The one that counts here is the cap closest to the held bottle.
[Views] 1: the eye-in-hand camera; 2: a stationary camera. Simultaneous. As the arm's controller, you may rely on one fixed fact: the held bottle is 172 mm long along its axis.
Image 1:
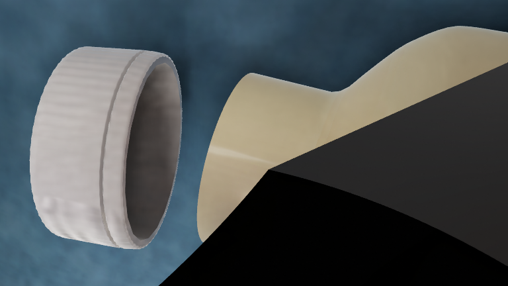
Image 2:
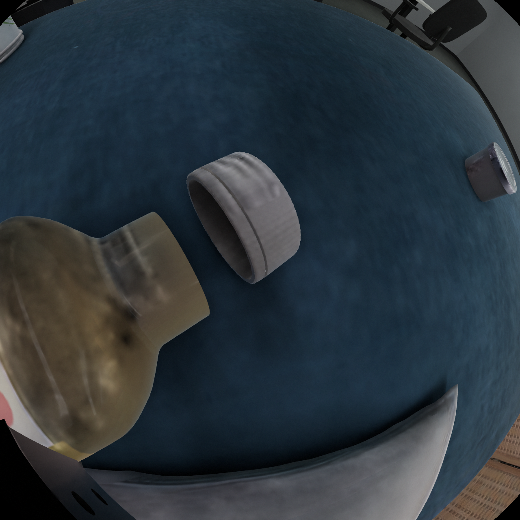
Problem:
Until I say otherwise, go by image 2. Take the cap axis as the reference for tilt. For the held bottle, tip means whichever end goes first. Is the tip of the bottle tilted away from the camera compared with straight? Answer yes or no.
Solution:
yes

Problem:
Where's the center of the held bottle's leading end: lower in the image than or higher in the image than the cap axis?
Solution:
lower

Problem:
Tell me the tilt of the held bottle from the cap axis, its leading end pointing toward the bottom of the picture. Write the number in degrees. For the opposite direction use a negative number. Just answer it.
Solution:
4

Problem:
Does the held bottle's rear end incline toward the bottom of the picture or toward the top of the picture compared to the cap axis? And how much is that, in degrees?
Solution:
4° up

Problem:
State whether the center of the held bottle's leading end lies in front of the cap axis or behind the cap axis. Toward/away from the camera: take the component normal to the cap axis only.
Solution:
in front
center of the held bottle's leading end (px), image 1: (232, 158)
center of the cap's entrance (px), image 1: (156, 151)
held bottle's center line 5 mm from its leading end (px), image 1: (256, 165)
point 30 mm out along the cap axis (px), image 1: (300, 169)
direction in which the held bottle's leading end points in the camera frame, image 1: [-0.94, -0.26, 0.23]
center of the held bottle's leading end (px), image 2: (177, 265)
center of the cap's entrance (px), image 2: (217, 231)
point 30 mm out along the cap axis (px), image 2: (137, 282)
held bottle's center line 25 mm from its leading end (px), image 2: (105, 307)
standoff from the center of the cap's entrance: 17 mm
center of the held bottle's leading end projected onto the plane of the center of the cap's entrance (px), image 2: (222, 236)
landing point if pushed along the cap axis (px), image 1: (152, 148)

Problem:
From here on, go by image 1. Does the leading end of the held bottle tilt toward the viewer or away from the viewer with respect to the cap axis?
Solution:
away

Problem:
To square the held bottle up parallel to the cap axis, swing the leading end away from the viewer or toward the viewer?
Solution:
toward
